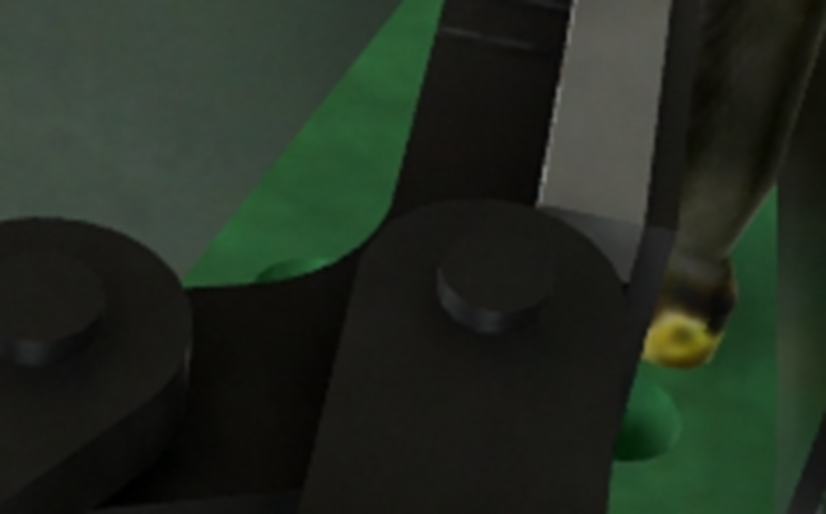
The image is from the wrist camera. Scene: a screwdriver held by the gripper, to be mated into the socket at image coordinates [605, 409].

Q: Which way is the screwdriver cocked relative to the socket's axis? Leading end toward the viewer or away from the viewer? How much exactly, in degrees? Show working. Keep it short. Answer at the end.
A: If it were straight, the screwdriver would be seen about 47° from end-on
It's seen about 45° from end-on
Its back end leans 47 - 45 = 2° toward the viewer, so its leading end points away from the viewer
Answer: 2° away

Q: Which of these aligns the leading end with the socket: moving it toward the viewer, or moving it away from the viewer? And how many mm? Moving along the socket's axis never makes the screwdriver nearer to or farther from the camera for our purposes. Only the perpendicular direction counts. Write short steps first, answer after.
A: Leading end at (656,336), socket at (605,409)
Gap along the axis ≈ 0.5 mm
Pushed straight in, it lands at (654,341)
Its miss has a component of 78.1 px away from the viewer
Scale that way ≈ 10.0 px/mm
Offset = 78.1 / 10.0 = 7.8 mm
Answer: 7.8 mm toward

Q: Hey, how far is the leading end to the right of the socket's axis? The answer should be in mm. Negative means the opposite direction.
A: 2.1
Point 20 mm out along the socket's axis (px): (662,193)
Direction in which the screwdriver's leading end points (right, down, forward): [-0.22, 0.74, 0.64]
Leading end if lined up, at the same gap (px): (606,404)
